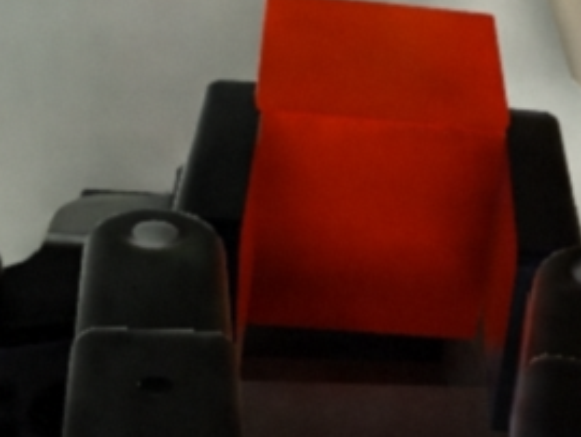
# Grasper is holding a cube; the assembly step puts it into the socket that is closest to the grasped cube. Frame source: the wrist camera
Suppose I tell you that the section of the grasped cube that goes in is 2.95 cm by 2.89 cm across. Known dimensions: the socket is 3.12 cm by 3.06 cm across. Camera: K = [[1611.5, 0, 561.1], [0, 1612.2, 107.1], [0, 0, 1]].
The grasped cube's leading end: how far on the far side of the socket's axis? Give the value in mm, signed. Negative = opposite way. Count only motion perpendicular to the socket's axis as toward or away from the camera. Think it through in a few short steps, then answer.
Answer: Leading end at (356, 260), socket at (350, 333)
Gap along the axis ≈ 8.9 mm
Pushed straight in, it lands at (349, 325)
Its miss has a component of 8.0 px further from the camera
Scale that way ≈ 2.93 px/mm
Offset = 8.0 / 2.93 = 2.7 mm
So: +2.7
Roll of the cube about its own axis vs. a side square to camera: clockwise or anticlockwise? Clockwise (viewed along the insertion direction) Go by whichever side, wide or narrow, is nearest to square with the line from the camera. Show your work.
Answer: Across its leading end, its midline runs from (242, 250) to (468, 268)
Square to the camera, that would run from (243, 245) to (468, 274)
So it's rolled about 5° anticlockwise
So: anticlockwise
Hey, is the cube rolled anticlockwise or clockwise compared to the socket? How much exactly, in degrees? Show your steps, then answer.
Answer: Across its leading end, its midline runs from (242, 250) to (468, 268)
Matched to the socket, that would run from (242, 255) to (467, 264)
So it's rolled about 4° clockwise
So: clockwise, 4°
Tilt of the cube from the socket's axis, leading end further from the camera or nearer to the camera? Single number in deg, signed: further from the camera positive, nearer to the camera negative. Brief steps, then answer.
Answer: If it were straight, the cube would be seen about 71° from end-on
It's seen about 54° from end-on
Its tail end leans 71 - 54 = 17° nearer to the camera, so its leading end points further from the camera
So: +17
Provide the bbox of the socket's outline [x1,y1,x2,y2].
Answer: [224, 284, 490, 387]
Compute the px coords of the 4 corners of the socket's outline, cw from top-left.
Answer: (224, 284), (449, 294), (490, 387), (231, 380)
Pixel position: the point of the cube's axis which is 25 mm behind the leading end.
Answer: (380, 92)
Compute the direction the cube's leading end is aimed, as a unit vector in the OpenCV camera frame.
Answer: [-0.18, 0.85, 0.49]
